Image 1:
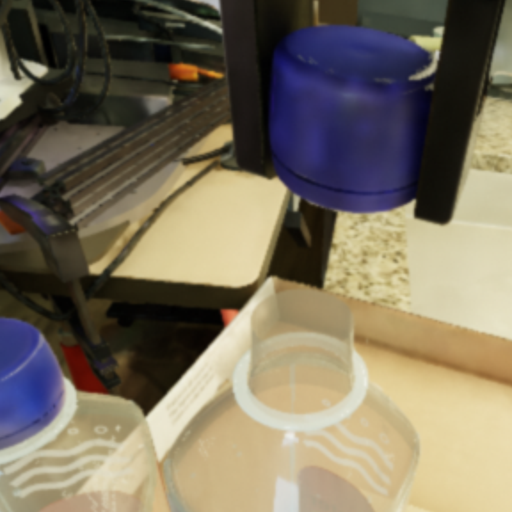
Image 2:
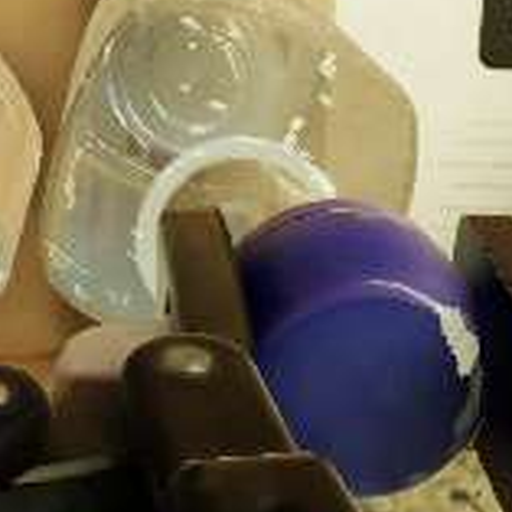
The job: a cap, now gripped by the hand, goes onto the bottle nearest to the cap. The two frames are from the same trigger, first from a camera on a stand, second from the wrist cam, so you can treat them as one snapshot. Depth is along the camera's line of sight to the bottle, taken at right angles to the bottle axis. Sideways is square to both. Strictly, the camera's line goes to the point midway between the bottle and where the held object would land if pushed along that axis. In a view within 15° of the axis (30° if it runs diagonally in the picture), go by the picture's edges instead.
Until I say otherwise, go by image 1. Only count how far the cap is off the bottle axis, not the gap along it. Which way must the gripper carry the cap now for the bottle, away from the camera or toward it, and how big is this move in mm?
Toward the camera, 4.2 mm.

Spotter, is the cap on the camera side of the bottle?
No

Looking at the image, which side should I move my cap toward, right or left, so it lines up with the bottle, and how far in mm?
Left, 8.3 mm

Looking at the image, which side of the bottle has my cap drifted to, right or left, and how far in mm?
Right, 8.3 mm

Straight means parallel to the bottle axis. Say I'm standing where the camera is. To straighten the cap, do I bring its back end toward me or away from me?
Away

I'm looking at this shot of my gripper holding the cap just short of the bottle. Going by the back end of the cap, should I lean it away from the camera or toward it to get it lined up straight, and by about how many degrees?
Away from the camera, 8.6°

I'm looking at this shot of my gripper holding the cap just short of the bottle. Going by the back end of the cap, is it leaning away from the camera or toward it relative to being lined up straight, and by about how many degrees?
Toward the camera, 8.6°
